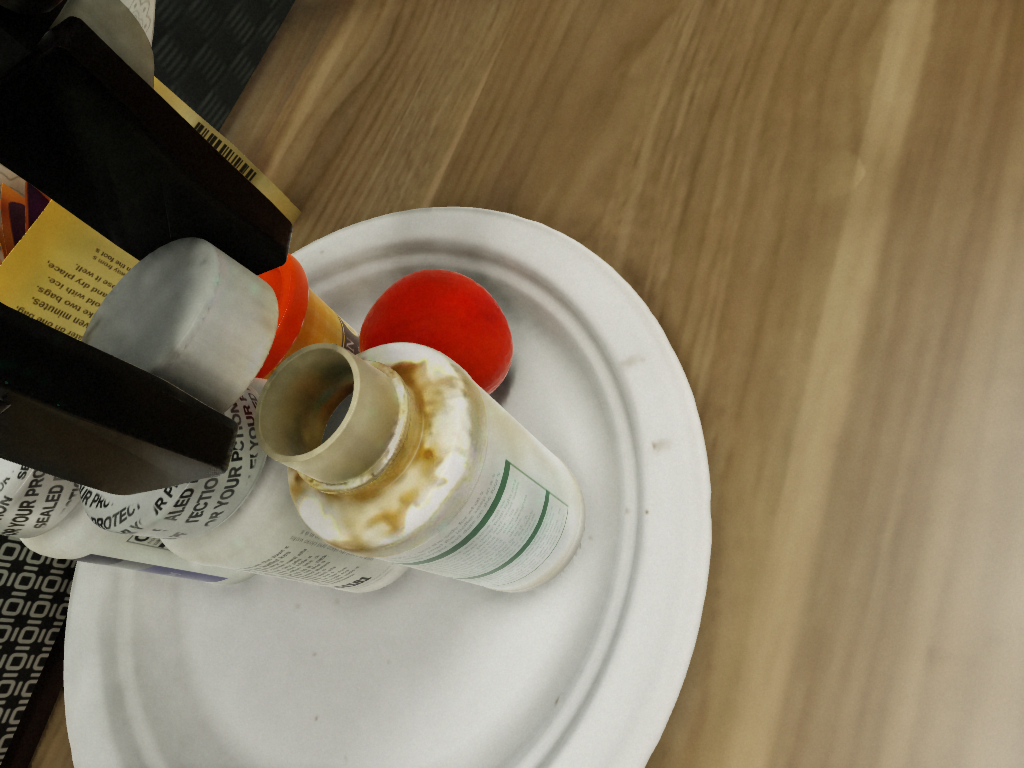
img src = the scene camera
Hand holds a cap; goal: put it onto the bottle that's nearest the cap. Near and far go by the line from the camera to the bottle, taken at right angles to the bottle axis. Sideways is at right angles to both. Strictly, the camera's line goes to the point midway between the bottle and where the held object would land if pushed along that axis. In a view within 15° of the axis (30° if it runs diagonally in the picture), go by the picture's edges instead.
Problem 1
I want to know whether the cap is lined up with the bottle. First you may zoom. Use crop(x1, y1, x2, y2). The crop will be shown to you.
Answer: crop(80, 170, 450, 540)
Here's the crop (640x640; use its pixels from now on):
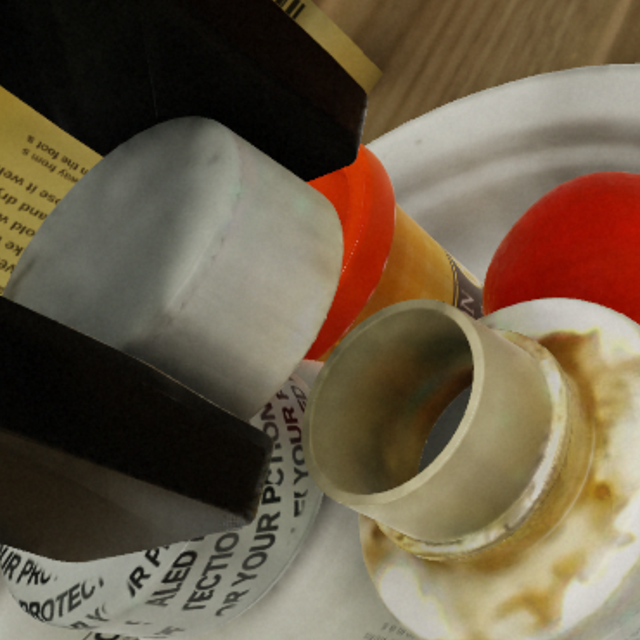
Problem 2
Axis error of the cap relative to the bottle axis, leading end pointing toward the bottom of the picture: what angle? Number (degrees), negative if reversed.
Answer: 1
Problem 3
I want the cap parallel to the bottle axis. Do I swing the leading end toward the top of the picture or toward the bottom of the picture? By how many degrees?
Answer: 1 degree up
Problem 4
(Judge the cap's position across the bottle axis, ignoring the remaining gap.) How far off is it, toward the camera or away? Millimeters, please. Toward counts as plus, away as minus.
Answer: -5.8 mm
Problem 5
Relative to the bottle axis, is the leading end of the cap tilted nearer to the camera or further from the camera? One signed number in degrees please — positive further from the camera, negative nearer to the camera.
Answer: -5
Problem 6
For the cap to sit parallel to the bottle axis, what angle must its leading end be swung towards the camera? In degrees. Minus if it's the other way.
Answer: -5
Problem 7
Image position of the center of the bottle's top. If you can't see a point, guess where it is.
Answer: (388, 397)
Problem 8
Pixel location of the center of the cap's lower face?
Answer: (225, 319)
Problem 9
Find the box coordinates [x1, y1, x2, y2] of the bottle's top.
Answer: [298, 298, 482, 506]
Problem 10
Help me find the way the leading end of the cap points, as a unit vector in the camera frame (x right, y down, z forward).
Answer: [0.44, 0.45, 0.78]
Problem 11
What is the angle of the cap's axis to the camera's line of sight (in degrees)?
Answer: 61
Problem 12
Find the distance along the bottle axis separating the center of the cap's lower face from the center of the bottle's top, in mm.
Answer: 14.9
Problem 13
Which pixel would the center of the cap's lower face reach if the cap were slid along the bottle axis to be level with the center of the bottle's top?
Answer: (347, 386)
